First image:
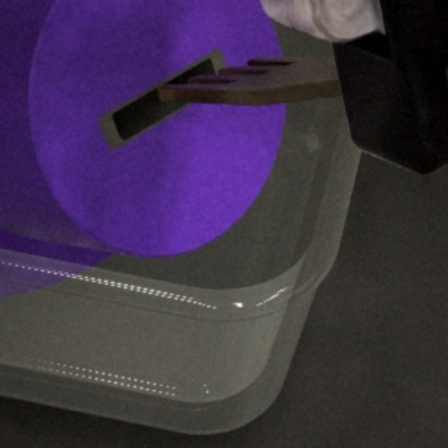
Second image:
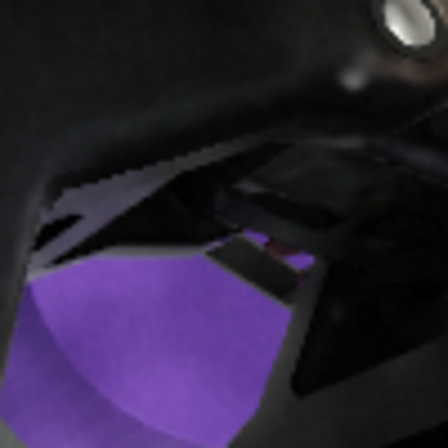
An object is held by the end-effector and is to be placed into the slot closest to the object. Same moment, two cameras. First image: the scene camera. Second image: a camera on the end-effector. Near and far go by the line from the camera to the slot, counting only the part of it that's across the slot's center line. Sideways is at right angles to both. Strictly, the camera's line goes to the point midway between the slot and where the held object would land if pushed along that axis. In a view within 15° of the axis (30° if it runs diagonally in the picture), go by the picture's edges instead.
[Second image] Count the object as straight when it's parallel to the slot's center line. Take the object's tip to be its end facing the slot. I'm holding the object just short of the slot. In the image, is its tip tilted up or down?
Up
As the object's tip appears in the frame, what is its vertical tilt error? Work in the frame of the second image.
Tip tilted up
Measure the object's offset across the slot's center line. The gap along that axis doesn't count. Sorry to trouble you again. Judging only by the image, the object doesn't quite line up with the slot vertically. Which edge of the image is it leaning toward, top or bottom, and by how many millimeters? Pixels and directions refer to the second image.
Bottom, 1.2 mm
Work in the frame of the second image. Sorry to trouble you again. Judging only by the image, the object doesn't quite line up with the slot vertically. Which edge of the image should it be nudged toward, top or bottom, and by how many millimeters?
Top, 1.2 mm
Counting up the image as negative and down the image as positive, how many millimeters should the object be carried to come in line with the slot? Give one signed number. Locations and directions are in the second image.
-1.2 mm
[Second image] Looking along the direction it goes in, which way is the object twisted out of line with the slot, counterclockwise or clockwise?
It's twisted 10° clockwise out of line.
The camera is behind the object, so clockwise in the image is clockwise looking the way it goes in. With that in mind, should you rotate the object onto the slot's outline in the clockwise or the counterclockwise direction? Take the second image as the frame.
Rotate it in the counterclockwise direction.
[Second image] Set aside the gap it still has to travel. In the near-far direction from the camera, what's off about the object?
It's too near the camera.
